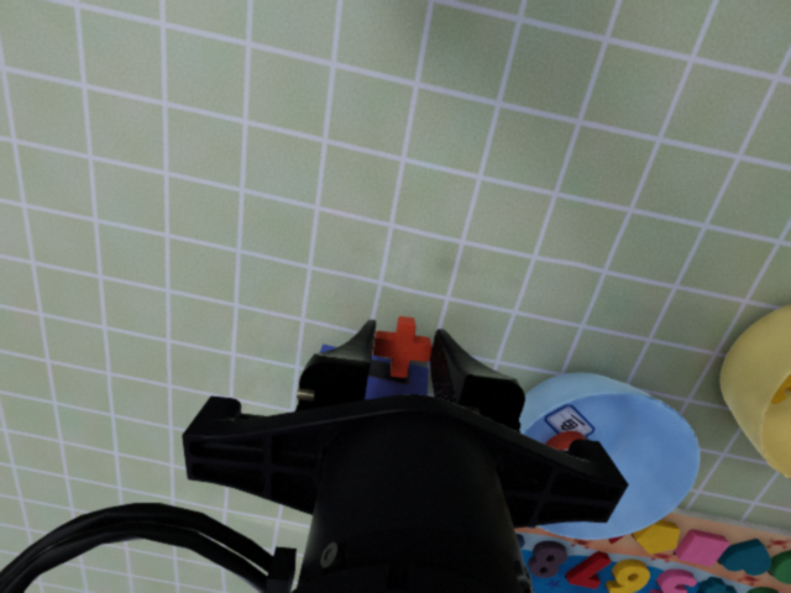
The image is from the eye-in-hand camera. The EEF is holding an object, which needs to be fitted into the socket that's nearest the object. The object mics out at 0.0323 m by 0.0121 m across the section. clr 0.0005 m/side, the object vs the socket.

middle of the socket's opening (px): (380, 369)
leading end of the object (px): (398, 372)
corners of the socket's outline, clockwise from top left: (356, 356), (408, 368), (406, 383), (352, 371)
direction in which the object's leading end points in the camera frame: [-0.15, 0.95, 0.28]
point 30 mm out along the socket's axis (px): (390, 334)
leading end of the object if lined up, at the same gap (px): (383, 360)
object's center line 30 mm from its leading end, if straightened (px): (409, 335)
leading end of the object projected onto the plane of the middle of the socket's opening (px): (395, 381)

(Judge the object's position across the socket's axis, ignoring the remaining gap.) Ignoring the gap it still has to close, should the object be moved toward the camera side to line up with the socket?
No

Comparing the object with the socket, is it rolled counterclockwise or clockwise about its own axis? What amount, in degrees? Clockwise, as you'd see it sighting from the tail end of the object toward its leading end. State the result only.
counterclockwise, 3.2 deg

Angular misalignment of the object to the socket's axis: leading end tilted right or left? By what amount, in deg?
right, 6.3 deg

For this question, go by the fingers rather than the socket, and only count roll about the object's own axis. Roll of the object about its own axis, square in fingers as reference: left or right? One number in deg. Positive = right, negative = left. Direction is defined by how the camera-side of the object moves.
-0.5

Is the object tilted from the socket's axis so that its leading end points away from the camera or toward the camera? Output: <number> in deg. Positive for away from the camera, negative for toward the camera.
-18.6

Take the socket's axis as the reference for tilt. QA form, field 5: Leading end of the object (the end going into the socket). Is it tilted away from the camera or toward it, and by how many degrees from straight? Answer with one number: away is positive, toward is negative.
-18.6°
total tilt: 19.6 deg
